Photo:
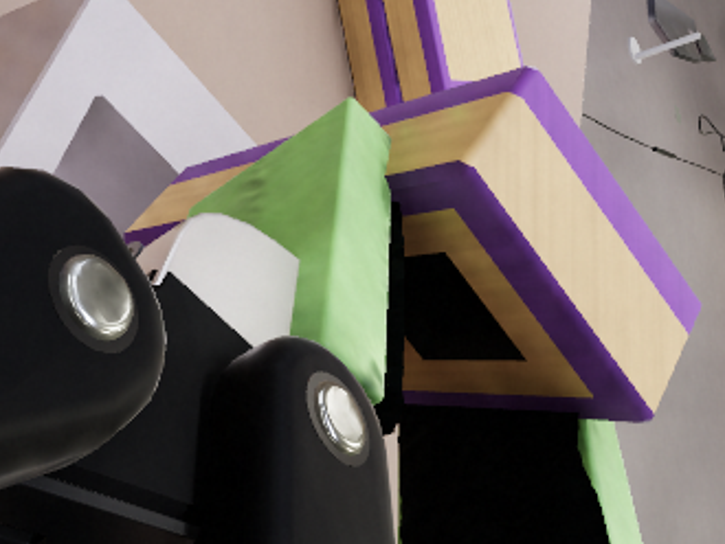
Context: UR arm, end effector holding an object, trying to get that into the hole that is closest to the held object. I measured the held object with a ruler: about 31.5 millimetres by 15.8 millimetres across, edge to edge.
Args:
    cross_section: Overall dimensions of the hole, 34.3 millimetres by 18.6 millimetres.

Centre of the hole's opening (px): [146, 206]
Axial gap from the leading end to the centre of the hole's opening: 13.8 mm
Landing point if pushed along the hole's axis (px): [151, 292]
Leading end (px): [220, 282]
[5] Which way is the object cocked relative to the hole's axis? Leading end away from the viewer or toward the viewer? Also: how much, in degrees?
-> Away, 16°
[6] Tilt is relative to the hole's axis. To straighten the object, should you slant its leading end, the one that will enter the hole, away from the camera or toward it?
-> toward
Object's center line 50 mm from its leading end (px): [484, 253]
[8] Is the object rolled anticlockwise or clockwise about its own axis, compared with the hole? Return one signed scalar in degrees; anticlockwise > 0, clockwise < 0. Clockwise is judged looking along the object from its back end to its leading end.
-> -13
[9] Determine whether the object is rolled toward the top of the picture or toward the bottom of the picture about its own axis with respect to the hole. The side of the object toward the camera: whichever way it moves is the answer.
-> Up
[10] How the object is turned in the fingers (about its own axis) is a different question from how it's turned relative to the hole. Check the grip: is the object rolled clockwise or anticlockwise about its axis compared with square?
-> Clockwise
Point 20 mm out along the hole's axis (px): [245, 185]
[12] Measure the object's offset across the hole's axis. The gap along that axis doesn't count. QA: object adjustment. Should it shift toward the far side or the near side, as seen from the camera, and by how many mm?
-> Far side, 1.8 mm
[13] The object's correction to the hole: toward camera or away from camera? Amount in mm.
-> Away from camera, 1.8 mm.
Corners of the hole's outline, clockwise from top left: [98, 90], [228, 224], [193, 319], [46, 184]
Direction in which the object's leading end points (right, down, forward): [-0.56, 0.22, 0.80]
